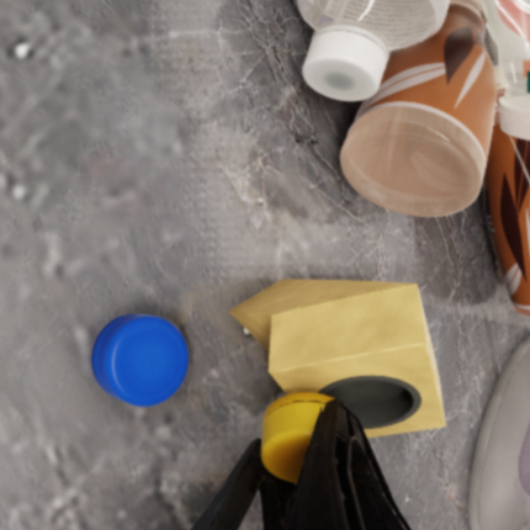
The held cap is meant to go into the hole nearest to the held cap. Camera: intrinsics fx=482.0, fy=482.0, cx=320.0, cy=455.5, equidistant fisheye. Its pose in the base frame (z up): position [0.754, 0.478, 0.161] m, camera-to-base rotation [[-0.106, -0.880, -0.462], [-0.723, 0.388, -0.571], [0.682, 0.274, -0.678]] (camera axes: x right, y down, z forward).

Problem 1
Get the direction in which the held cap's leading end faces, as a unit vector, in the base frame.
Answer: [0.45, -0.65, -0.61]
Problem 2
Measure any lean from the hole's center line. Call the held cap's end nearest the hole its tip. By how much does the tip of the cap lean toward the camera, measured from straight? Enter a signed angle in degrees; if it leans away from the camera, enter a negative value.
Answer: -12°
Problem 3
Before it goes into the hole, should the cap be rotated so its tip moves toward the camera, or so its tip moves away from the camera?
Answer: It should be rotated so its tip moves toward the camera.
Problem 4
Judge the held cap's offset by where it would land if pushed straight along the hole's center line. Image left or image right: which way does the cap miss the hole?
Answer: Image left
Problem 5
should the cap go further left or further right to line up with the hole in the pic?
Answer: further right
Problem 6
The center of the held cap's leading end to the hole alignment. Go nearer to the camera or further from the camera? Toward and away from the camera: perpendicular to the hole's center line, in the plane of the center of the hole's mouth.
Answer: Further
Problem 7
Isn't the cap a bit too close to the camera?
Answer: Yes
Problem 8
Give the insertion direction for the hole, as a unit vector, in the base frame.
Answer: [0.63, -0.58, -0.52]
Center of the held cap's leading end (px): (307, 421)
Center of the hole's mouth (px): (366, 404)
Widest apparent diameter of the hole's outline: 93 px
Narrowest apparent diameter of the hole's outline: 46 px
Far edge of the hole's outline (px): (365, 425)
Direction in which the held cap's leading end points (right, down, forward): [0.00, -0.82, 0.58]
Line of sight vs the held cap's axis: 51°
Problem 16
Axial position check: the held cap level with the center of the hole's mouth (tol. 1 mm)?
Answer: No
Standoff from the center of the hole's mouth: 8 mm
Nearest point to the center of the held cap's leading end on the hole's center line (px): (367, 424)
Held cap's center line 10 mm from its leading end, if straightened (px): (307, 448)
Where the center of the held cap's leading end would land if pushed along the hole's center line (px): (307, 401)
